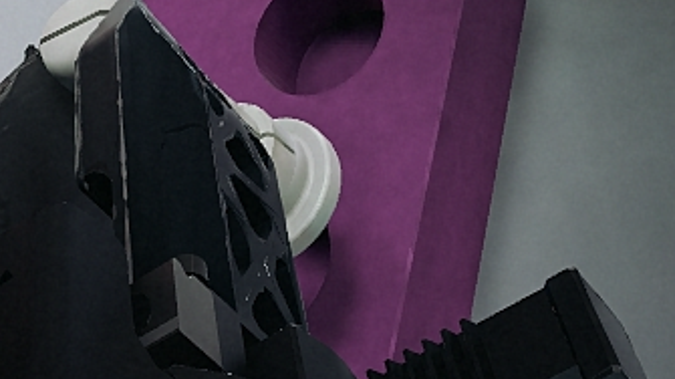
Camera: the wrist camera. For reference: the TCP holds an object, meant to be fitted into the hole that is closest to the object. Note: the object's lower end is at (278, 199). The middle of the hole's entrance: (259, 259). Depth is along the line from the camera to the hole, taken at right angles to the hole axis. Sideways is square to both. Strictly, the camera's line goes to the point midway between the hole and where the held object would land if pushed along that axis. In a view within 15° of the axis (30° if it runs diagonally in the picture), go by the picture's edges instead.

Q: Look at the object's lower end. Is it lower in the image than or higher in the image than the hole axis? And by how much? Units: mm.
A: Higher, 11.0 mm
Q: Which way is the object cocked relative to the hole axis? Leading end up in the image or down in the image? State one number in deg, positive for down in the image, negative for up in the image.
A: 1
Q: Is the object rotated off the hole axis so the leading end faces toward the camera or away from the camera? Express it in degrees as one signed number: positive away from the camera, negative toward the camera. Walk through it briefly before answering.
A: Leading end at (278, 199)
50 mm back along its center line: (104, 55)
If it were straight, that would be at (121, 76)
The difference has a component of 28.0 px away from the camera
At about 4.51 px/mm, that's 28.0 / 4.51 = 6.2 mm
Its tail end leans asin(6.2 / 50) = 7° that way, so its leading end points toward the camera
Final answer: -7
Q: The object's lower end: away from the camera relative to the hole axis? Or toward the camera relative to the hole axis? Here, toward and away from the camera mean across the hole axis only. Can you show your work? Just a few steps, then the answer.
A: Leading end at (278, 199), hole at (259, 259)
Gap along the axis ≈ 22.3 mm
Pushed straight in, it lands at (334, 243)
Its miss has a component of 52.9 px toward the camera
Scale that way ≈ 4.34 px/mm
Offset = 52.9 / 4.34 = 12.2 mm
Final answer: Toward
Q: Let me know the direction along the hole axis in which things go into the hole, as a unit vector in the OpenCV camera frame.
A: [0.53, 0.50, 0.68]
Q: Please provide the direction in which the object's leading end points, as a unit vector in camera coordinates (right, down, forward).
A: [0.59, 0.56, 0.58]
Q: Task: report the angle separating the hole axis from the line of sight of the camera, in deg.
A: 36 deg
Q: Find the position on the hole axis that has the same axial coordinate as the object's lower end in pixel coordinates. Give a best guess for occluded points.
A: (200, 217)
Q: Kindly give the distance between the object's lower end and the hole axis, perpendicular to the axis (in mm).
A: 16.4 mm
